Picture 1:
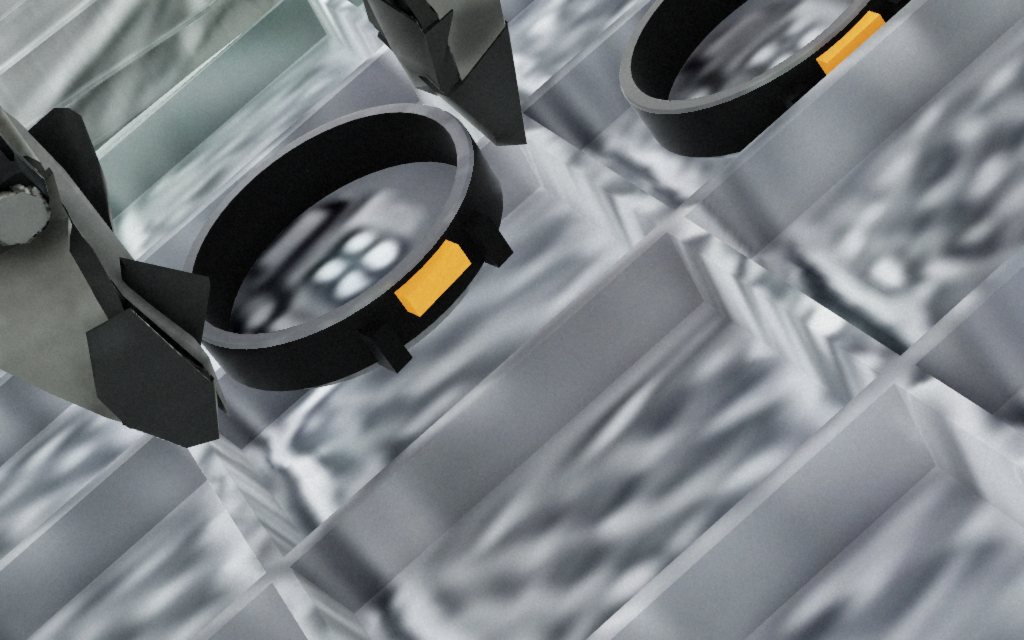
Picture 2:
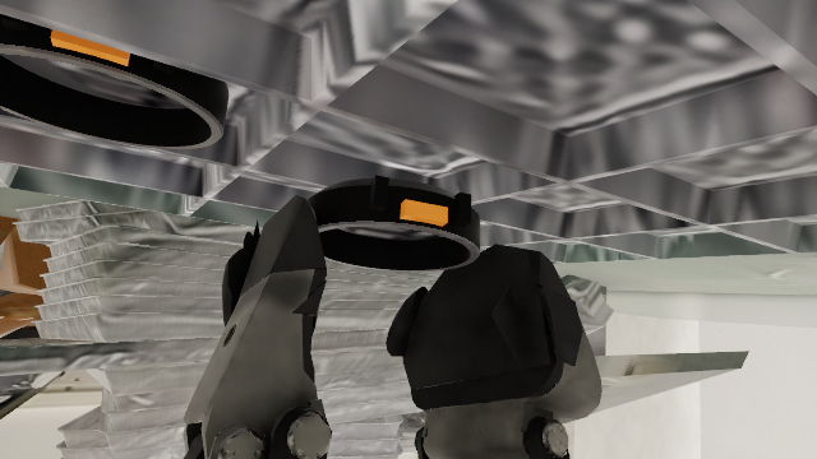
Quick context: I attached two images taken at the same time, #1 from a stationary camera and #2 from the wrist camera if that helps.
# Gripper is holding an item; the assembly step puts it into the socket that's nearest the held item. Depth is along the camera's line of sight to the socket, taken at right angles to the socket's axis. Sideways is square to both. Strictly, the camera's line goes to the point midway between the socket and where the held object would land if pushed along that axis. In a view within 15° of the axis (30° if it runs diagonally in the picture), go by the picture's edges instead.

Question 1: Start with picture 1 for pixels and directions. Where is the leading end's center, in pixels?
x=365, y=278
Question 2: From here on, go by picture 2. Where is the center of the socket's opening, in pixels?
x=395, y=175
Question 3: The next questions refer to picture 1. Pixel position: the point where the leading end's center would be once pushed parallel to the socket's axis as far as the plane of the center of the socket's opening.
x=404, y=323
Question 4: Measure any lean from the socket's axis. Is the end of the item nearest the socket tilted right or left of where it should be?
left
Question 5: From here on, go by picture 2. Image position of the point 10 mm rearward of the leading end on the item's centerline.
x=390, y=244
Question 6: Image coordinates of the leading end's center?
x=392, y=209
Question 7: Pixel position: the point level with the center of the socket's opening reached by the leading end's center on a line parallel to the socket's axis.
x=395, y=175
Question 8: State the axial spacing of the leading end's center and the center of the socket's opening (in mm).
9.5 mm
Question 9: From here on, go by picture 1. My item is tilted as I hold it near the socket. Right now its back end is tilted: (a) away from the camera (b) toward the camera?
b
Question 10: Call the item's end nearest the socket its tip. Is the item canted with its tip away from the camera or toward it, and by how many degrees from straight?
Tip away from the camera, 7°
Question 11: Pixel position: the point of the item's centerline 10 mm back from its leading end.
x=329, y=229
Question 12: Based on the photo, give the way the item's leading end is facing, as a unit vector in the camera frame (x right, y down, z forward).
[0.46, 0.67, 0.58]
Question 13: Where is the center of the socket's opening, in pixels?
x=405, y=323
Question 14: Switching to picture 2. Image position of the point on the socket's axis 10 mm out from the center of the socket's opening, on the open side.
x=392, y=210
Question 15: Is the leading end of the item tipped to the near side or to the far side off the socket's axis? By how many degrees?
far side, 8 deg
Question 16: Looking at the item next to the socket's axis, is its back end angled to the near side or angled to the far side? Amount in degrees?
near side, 8 deg
